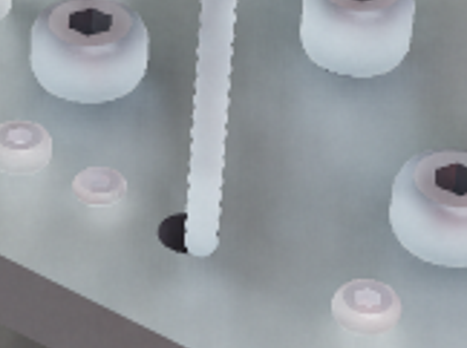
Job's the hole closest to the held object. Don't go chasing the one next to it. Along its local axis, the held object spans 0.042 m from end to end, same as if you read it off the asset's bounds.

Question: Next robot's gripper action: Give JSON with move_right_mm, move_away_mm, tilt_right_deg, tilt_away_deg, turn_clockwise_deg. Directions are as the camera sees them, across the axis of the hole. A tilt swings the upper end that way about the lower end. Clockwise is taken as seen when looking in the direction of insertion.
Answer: {"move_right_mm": -1.3, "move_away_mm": 3.9, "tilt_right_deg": 0, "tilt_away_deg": -1, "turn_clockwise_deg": 0}
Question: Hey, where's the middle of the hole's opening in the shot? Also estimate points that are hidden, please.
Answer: (188, 233)
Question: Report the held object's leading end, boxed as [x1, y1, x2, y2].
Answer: [183, 236, 217, 258]
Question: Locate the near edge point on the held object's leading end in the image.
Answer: (199, 258)
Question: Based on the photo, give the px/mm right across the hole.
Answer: 10.1
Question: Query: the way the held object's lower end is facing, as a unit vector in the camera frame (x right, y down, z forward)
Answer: [-0.06, 0.82, 0.57]
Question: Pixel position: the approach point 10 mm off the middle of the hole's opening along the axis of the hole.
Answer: (193, 153)
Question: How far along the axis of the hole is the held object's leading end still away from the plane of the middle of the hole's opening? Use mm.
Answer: 2 mm
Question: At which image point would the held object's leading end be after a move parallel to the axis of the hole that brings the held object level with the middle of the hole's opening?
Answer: (199, 260)
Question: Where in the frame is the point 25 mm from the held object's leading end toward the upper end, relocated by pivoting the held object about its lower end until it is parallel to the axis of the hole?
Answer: (214, 37)
